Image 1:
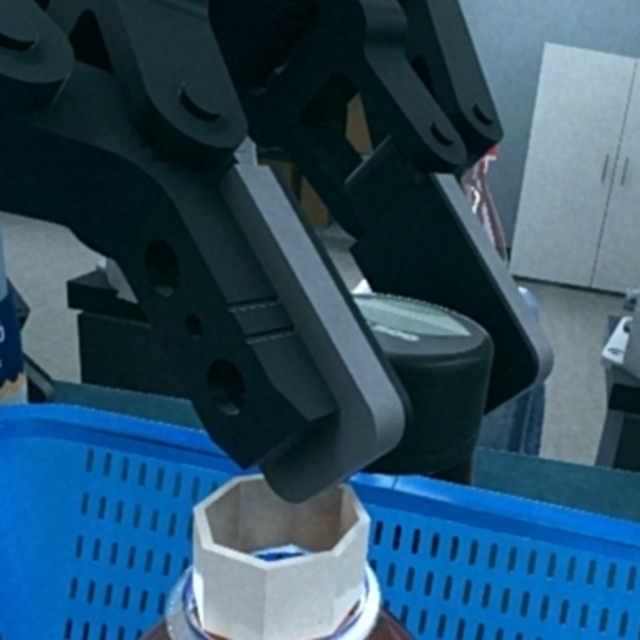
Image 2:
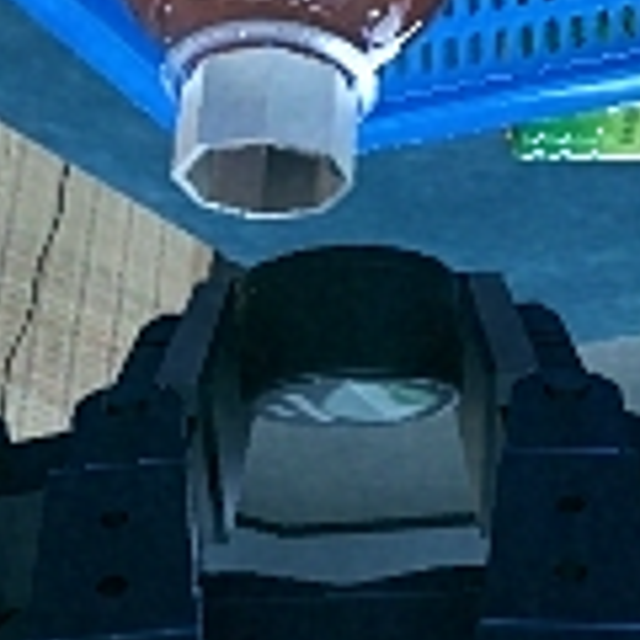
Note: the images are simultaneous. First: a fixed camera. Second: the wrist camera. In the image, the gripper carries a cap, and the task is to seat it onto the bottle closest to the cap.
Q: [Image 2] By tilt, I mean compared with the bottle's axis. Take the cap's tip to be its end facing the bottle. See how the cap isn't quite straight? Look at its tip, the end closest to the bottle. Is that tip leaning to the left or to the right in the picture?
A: Left
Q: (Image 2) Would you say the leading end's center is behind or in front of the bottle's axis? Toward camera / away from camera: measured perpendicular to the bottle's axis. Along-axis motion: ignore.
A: Behind
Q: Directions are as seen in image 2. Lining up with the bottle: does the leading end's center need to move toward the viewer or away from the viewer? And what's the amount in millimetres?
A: Toward, 5.0 mm
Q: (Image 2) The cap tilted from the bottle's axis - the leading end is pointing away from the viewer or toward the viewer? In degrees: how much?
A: Toward, 0.3 degrees
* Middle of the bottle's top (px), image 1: (284, 514)
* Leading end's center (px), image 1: (377, 426)
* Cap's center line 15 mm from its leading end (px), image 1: (392, 334)
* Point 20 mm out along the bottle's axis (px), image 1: (290, 393)
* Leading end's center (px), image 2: (347, 286)
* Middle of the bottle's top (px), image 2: (262, 181)
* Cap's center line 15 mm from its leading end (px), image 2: (351, 390)
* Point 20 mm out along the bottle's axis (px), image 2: (252, 317)
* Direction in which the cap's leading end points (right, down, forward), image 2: [-0.05, -0.93, 0.36]
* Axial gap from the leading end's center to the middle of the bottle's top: 12.9 mm
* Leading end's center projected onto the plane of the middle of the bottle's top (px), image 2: (350, 202)
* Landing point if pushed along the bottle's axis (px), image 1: (370, 498)
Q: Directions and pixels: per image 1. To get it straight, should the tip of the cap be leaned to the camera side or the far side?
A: Lean it 2.4° to the far side.
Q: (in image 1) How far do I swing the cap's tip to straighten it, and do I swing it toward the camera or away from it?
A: 2.4°, away from the camera
